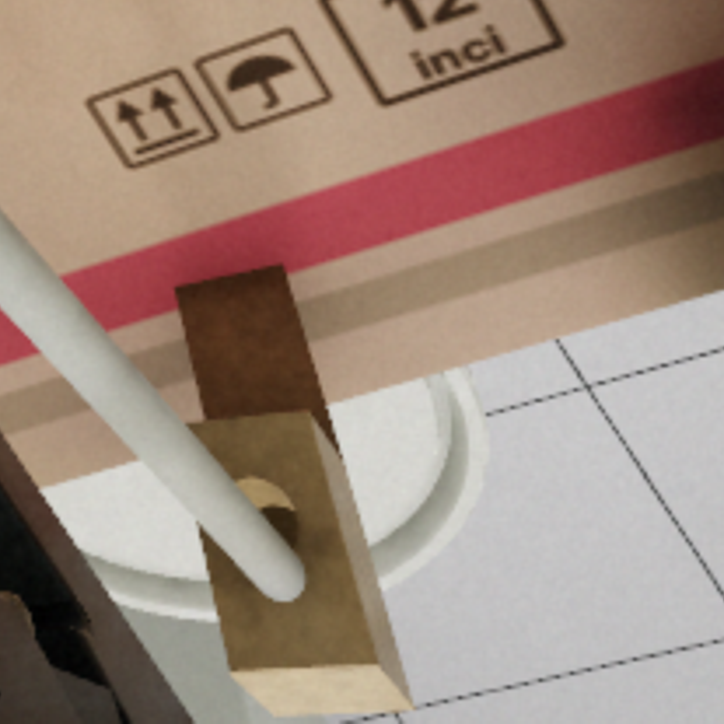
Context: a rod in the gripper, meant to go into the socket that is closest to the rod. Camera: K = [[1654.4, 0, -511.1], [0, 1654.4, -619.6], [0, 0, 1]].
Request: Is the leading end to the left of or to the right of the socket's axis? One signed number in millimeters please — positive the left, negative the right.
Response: -0.6
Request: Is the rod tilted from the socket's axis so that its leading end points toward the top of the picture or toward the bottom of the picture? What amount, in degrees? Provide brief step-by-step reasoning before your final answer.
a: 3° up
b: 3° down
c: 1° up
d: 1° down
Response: Leading end at (278, 571)
50 mm back along its center line: (171, 450)
If it were straight, that would be at (193, 473)
The difference has a component of 26.7 px toward the top of the picture
At about 9.16 px/mm, that's 26.7 / 9.16 = 2.9 mm
Its back end leans asin(2.9 / 50) = 3° that way, so its leading end points toward the bottom of the picture
Final answer: b
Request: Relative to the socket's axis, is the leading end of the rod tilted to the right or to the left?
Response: Right
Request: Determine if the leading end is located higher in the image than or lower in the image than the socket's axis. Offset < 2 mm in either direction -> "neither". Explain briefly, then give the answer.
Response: Leading end at (278, 571), socket at (259, 519)
Gap along the axis ≈ 1.4 mm
Pushed straight in, it lands at (280, 574)
Its miss has a component of 57.5 px toward the bottom of the picture
Scale that way ≈ 8.35 px/mm
Offset = 57.5 / 8.35 = 6.9 mm
Final answer: Lower
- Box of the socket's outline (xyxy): [221, 477, 298, 563]
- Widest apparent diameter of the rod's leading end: 63 px
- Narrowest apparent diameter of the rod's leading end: 50 px
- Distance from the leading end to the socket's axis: 6.9 mm
